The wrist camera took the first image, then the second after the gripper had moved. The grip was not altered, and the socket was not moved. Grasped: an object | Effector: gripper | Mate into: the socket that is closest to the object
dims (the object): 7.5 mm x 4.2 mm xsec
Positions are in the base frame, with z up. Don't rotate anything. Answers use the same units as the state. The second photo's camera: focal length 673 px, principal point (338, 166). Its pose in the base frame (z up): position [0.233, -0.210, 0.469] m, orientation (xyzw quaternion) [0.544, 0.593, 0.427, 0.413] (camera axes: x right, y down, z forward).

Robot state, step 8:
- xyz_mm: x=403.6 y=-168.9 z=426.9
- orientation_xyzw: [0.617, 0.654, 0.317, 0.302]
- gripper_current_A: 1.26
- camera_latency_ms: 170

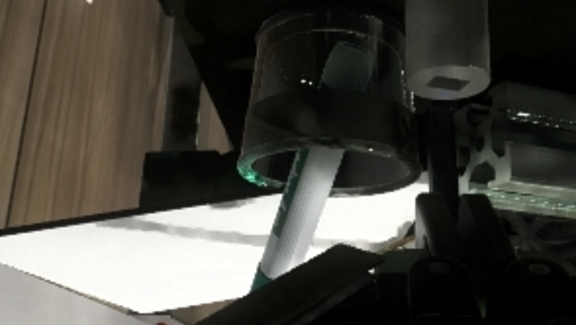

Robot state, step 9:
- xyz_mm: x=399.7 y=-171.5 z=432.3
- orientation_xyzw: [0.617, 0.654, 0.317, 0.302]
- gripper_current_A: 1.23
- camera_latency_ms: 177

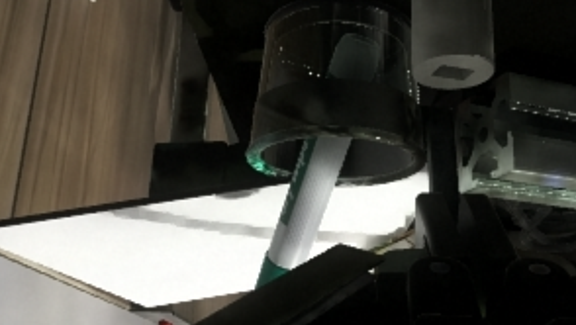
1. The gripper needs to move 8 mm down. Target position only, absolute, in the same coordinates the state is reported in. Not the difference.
x=399.7 y=-171.5 z=424.3
